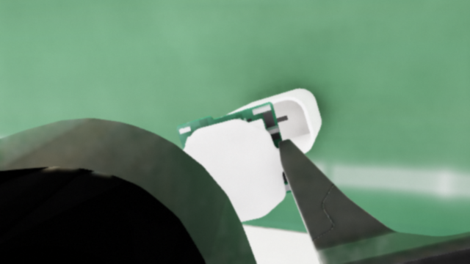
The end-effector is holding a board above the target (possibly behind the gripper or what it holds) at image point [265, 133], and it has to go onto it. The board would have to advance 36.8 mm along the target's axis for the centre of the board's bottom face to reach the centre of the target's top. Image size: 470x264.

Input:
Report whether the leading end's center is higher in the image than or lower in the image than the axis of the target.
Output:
lower

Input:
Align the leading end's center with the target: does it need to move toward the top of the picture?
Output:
yes

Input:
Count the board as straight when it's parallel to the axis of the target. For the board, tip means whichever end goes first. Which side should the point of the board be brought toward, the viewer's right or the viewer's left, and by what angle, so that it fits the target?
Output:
The viewer's right, 13°

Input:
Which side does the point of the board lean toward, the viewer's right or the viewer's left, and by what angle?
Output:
The viewer's left, 13°

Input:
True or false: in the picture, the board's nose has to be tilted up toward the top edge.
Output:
False
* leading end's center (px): (237, 161)
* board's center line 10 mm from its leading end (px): (236, 172)
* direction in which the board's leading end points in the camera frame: [0.07, -0.31, 0.95]
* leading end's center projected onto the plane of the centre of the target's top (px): (260, 140)
